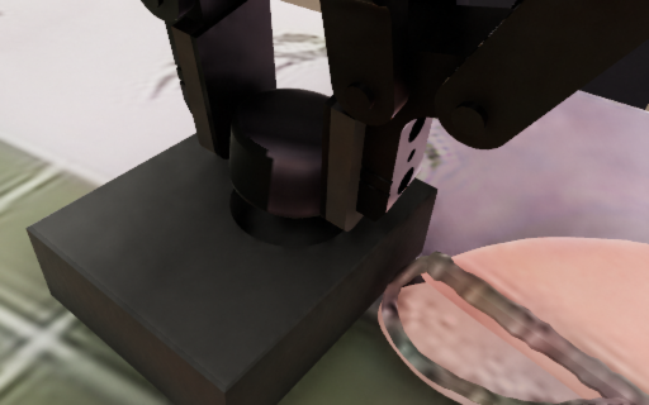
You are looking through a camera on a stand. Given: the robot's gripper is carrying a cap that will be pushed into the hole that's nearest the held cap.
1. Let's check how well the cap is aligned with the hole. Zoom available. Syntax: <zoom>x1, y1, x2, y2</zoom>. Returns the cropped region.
<zoom>190, 90, 400, 300</zoom>
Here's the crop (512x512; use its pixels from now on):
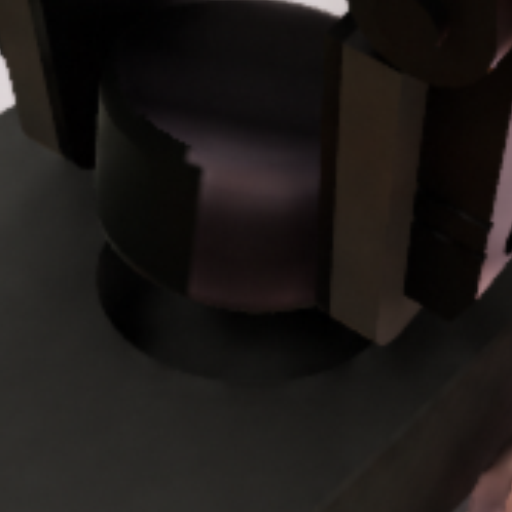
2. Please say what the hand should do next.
Swing the cap's tail end 5 deg left, pivoting on its bottom. Shift the cap 0.6 mm right and 0.6 mm closer to the camera. Then slide it straight in.
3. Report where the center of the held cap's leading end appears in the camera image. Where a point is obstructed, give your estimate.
[245, 219]
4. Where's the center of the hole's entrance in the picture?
[249, 272]
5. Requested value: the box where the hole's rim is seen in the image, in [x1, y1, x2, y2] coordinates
[95, 178, 401, 382]
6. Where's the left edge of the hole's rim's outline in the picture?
[96, 267]
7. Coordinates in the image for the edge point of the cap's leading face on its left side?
[96, 204]
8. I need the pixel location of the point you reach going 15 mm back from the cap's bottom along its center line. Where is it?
[262, 95]
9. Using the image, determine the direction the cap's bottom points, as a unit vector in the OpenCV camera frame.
[-0.15, 0.74, 0.66]
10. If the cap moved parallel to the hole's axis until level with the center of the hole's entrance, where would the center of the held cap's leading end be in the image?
[243, 268]
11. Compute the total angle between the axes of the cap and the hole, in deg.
5 deg
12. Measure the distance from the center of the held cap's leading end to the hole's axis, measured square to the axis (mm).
0.8 mm
